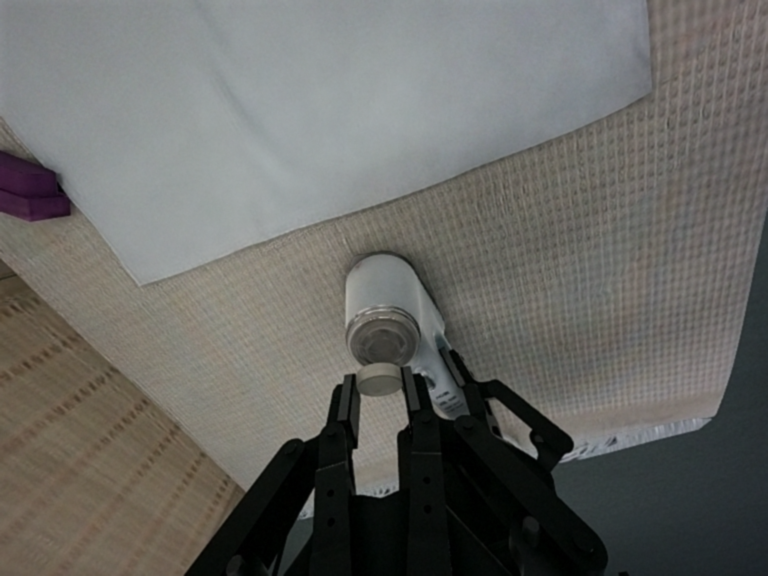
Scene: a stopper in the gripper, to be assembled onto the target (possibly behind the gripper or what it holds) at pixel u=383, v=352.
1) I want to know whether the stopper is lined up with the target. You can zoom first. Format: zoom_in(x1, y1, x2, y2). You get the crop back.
zoom_in(340, 310, 440, 410)
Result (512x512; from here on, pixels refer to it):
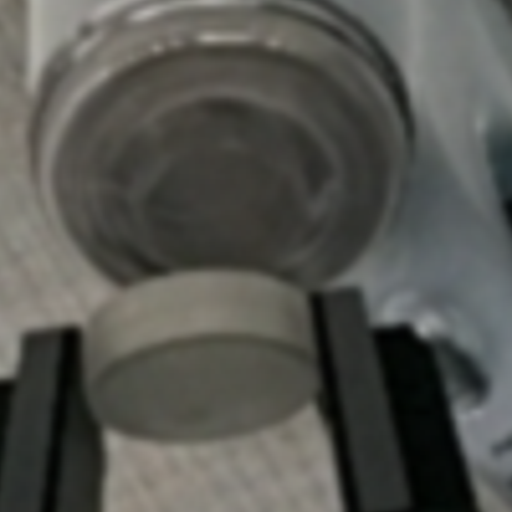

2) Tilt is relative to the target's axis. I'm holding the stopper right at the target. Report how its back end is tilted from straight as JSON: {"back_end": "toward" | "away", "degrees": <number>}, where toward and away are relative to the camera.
{"back_end": "away", "degrees": 19}

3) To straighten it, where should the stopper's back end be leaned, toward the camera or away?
It should be leaned toward the camera.

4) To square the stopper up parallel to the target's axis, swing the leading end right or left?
Right

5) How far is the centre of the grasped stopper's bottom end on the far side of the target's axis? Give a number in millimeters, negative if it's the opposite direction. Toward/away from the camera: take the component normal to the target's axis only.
+8.6

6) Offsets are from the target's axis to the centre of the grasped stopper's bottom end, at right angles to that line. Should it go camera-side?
Yes.
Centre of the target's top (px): (221, 215)
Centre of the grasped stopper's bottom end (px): (199, 331)
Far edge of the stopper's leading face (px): (195, 385)
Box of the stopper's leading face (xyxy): [82, 270, 315, 386]
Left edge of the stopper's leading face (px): (82, 341)
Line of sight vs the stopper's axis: 63°
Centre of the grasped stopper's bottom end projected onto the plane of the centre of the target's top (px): (201, 265)
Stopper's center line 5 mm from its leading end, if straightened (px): (199, 360)
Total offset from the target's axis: 9.0 mm
